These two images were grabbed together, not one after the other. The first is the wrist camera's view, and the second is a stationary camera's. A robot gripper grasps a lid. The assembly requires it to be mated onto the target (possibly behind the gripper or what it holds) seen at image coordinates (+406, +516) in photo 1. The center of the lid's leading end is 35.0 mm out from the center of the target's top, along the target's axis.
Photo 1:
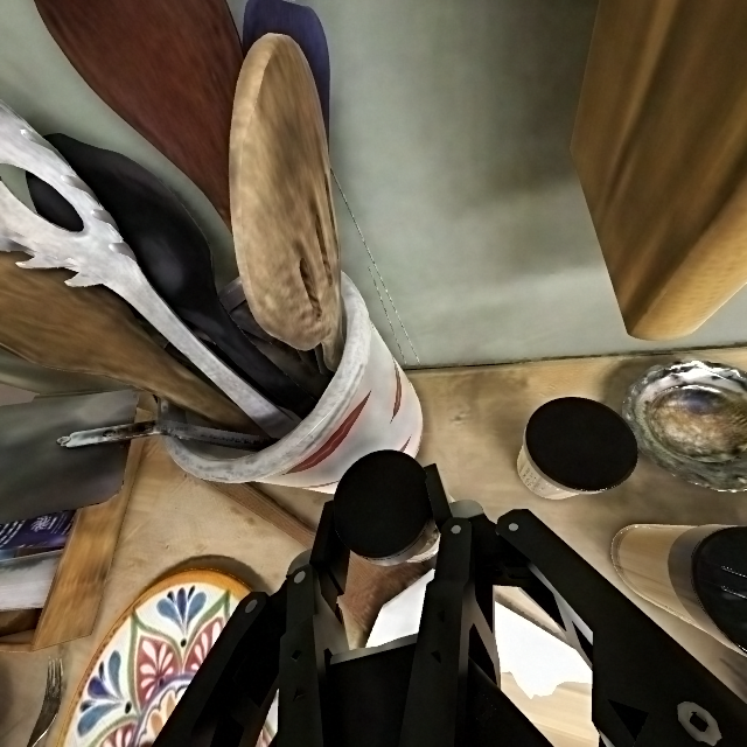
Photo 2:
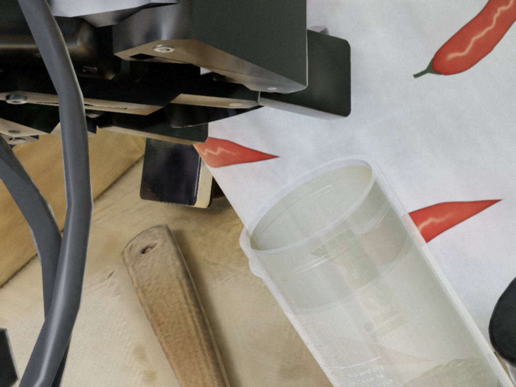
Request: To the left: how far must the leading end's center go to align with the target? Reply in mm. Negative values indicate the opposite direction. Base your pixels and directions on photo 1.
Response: 0

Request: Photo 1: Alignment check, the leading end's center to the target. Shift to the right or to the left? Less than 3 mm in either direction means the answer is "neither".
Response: neither

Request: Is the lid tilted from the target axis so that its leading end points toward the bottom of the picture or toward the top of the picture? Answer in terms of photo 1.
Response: Down

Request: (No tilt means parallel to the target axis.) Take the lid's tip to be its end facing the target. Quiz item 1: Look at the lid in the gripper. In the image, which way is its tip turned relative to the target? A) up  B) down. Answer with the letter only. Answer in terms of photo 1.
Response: B

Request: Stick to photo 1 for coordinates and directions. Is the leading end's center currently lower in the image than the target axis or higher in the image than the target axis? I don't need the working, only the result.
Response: Higher

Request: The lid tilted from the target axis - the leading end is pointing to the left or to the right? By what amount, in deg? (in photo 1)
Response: Right, 2°

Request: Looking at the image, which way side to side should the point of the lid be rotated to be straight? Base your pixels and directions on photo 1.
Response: Left
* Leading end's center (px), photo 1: (388, 506)
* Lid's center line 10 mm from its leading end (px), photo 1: (381, 499)
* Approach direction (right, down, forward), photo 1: [0.35, 0.41, 0.84]
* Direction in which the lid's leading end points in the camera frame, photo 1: [0.37, 0.66, 0.66]
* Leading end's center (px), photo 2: (255, 97)
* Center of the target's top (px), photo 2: (308, 203)
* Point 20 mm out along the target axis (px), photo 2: (272, 148)
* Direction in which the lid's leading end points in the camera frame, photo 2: [0.31, 0.93, 0.18]
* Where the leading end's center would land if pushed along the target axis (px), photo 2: (317, 194)
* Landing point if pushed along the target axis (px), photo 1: (405, 508)
